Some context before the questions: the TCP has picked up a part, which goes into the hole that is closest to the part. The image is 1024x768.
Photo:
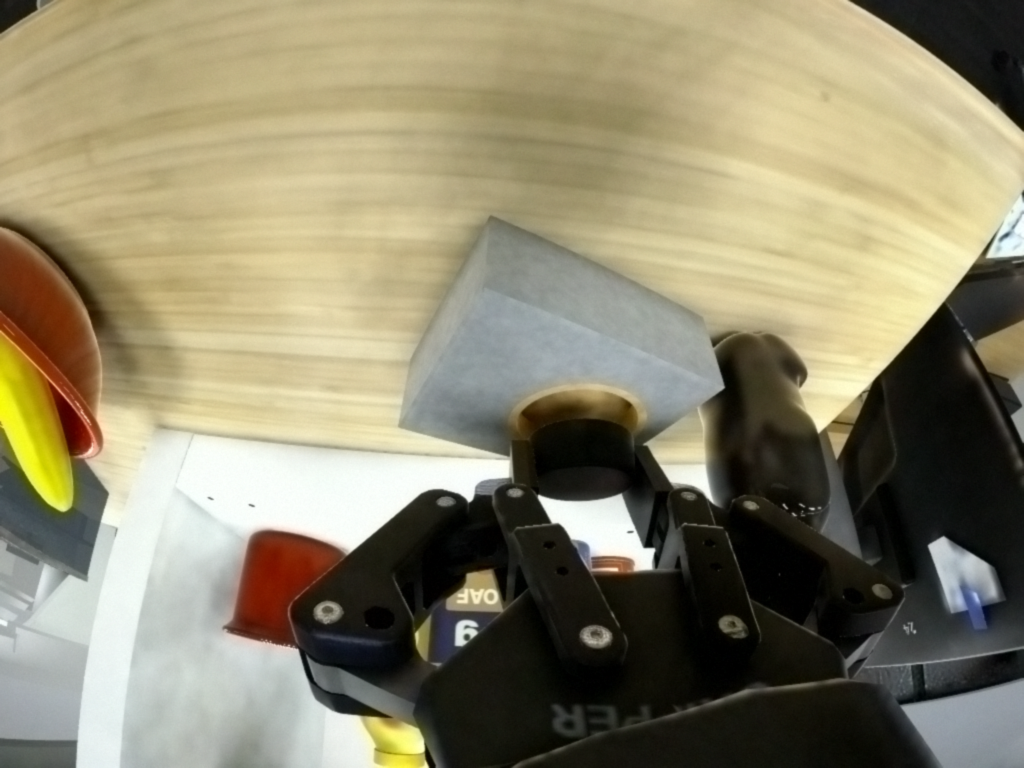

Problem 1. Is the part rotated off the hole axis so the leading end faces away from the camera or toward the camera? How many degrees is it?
3° toward
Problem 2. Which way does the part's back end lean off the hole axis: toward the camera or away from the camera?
away
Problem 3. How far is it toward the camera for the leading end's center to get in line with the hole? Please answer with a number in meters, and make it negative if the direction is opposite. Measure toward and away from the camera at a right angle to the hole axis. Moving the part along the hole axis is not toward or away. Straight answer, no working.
+0.0063
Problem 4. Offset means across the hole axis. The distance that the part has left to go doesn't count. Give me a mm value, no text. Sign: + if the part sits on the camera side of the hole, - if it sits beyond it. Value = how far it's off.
-6.3
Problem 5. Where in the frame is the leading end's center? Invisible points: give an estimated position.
(580, 443)
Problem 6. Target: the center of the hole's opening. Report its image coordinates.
(577, 424)
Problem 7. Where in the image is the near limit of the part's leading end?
(578, 417)
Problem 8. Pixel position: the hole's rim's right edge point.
(638, 420)
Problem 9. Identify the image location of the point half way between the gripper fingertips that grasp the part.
(577, 465)
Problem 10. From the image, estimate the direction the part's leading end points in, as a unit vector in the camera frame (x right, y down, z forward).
[0.03, -0.84, 0.54]
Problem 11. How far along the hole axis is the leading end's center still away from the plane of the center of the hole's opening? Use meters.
0.0041 m
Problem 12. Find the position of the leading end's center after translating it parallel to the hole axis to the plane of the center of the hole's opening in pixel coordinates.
(579, 433)
